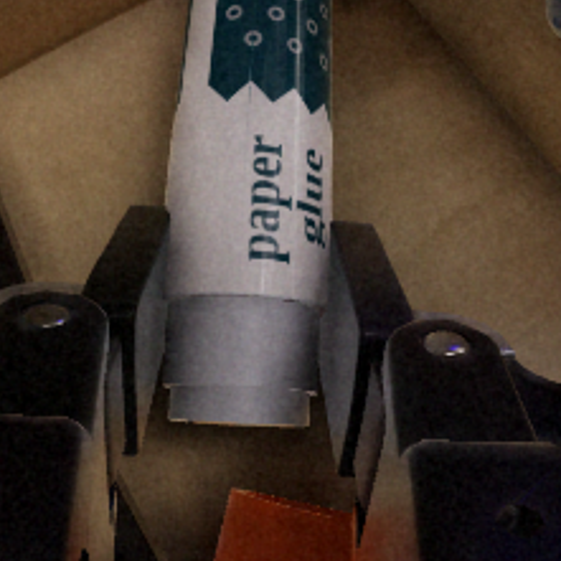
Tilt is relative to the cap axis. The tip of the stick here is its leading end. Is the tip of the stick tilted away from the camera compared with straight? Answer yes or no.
yes
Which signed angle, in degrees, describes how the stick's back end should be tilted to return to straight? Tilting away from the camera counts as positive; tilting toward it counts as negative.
+2.5°
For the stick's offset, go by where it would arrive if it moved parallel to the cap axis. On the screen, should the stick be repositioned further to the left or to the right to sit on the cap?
It should be repositioned further to the right.
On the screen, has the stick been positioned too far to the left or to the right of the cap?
It has been positioned too far to the left.
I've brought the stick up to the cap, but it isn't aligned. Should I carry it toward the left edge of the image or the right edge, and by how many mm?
The right edge, 15.3 mm
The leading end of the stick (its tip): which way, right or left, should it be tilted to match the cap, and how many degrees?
Left, 12.6°
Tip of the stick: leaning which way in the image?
Right
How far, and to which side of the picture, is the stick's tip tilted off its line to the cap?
12.6° to the right
